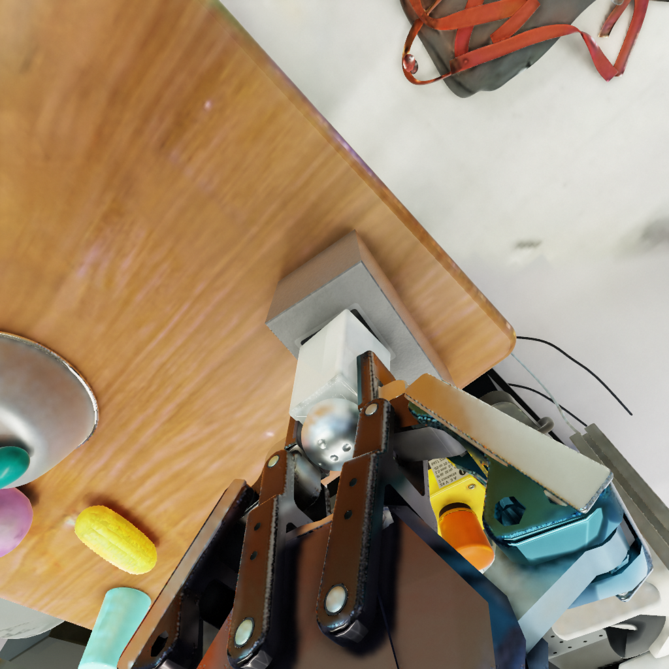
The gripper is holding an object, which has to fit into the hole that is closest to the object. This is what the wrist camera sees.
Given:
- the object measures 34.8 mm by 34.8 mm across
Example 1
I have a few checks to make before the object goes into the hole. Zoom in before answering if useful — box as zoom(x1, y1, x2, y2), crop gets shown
zoom(210, 260, 520, 570)
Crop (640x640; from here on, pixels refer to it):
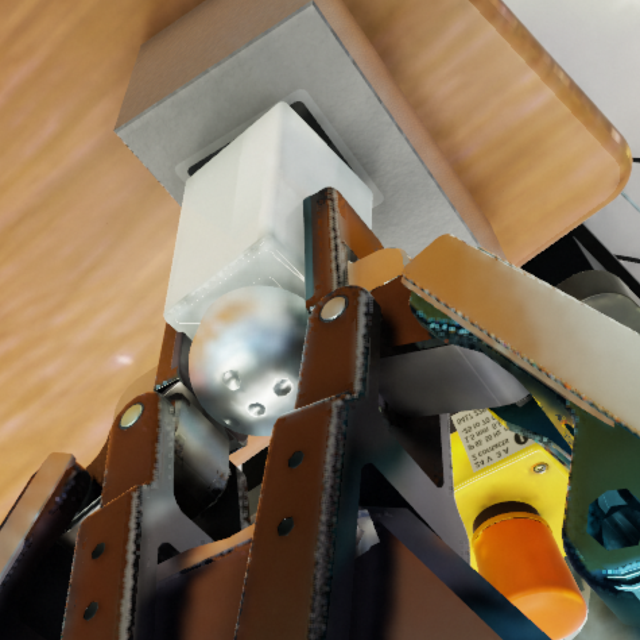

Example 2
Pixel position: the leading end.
[278, 186]

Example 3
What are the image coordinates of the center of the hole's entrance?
[280, 184]

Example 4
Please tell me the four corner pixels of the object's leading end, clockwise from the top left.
[183, 180], [283, 97], [375, 192], [275, 267]

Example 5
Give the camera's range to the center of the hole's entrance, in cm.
20.5 cm

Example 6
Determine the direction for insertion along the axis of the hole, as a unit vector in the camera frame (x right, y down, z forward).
[-0.01, -0.50, 0.87]

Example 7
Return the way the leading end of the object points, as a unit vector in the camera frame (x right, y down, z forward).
[0.07, -0.43, 0.90]

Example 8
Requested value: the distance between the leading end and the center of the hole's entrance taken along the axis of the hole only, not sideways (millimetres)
2 mm

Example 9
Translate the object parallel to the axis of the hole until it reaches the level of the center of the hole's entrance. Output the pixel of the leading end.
[278, 182]

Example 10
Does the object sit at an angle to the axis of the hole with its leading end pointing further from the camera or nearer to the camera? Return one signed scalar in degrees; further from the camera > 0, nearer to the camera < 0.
5

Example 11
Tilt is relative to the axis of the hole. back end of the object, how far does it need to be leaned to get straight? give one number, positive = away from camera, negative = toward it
+5°

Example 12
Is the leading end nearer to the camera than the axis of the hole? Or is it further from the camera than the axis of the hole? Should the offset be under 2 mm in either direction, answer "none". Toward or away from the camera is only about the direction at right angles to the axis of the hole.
none

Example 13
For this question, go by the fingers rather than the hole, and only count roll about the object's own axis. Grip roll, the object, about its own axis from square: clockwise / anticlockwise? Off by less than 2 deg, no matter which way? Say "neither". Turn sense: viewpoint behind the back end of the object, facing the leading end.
anticlockwise

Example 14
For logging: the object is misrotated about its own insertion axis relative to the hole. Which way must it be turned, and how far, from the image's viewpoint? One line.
clockwise 9 degrees

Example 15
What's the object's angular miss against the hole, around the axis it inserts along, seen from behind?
9 degrees counterclockwise

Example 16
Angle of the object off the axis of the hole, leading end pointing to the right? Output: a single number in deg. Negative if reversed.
4
